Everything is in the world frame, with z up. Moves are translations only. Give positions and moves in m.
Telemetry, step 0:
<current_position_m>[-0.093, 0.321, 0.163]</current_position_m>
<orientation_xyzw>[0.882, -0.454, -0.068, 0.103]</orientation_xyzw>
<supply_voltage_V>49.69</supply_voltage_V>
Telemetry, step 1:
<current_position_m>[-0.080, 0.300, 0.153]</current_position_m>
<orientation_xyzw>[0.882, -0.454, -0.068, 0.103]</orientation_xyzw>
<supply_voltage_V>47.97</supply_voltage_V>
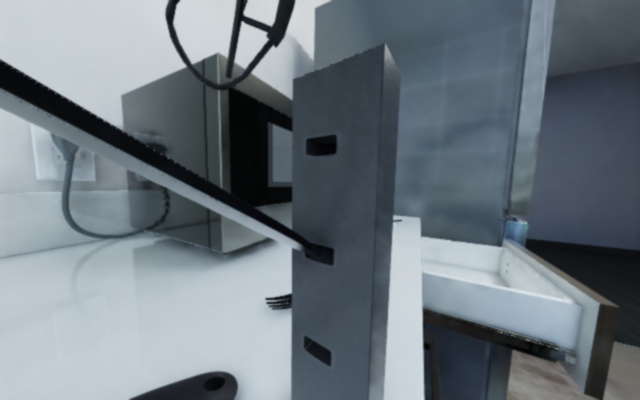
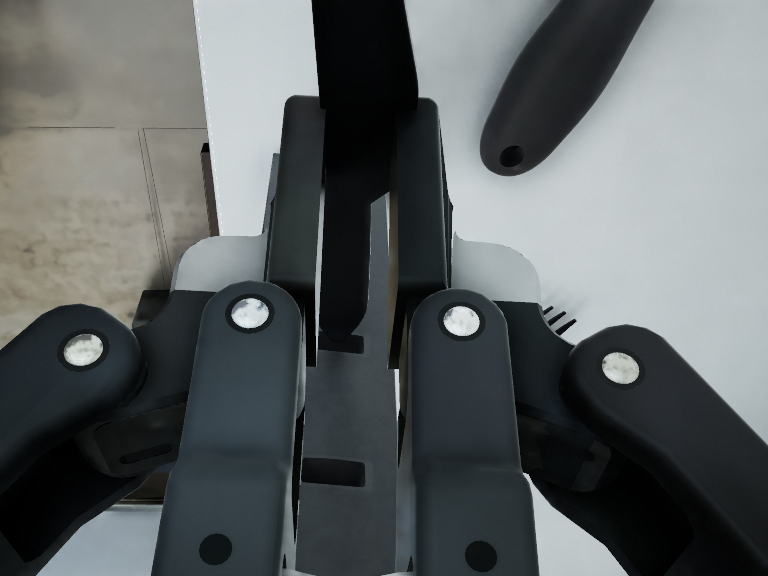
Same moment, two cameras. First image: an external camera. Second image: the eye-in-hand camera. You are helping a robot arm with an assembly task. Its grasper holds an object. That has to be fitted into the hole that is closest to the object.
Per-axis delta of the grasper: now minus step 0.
[0.013, -0.021, -0.010]

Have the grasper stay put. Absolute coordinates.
[-0.080, 0.300, 0.153]

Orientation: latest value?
[0.882, -0.454, -0.068, 0.103]
